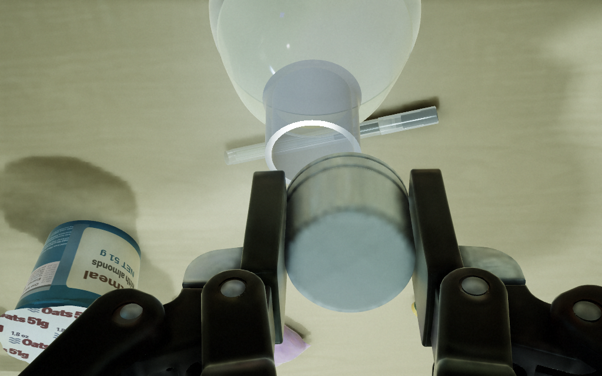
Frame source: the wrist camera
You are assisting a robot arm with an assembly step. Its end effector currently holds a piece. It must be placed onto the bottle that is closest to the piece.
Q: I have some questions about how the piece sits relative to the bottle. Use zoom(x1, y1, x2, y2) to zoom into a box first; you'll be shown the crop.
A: zoom(210, 60, 470, 320)
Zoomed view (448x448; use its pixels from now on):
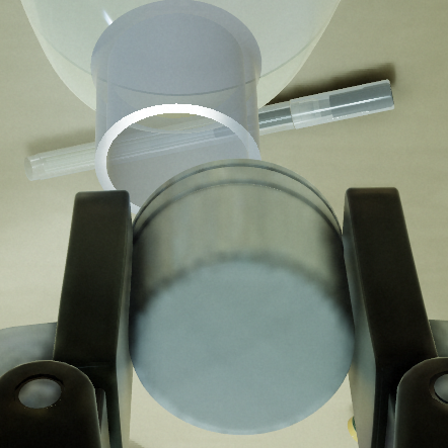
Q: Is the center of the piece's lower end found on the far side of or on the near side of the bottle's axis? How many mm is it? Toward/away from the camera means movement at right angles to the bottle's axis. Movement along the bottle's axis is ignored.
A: Far side, 6 mm
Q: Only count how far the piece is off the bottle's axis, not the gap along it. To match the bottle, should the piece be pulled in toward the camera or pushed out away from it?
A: Pulled in
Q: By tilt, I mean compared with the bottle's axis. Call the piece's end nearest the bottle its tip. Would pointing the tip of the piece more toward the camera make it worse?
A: No
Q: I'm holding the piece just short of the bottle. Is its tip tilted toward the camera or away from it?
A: Away from the camera.
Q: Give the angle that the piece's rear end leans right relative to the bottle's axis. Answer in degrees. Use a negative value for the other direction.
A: -0.5
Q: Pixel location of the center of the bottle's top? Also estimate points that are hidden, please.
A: (178, 166)
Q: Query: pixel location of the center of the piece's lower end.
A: (233, 252)
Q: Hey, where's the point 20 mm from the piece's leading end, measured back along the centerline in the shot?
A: (236, 330)
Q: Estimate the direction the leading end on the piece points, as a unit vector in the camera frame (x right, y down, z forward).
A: [0.04, -0.49, 0.87]
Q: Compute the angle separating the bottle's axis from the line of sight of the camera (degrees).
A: 44.4°
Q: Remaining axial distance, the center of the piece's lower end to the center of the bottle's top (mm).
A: 11 mm
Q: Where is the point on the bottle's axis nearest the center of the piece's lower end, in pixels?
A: (178, 223)
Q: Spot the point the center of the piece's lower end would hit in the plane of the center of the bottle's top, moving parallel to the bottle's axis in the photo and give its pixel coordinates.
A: (231, 195)
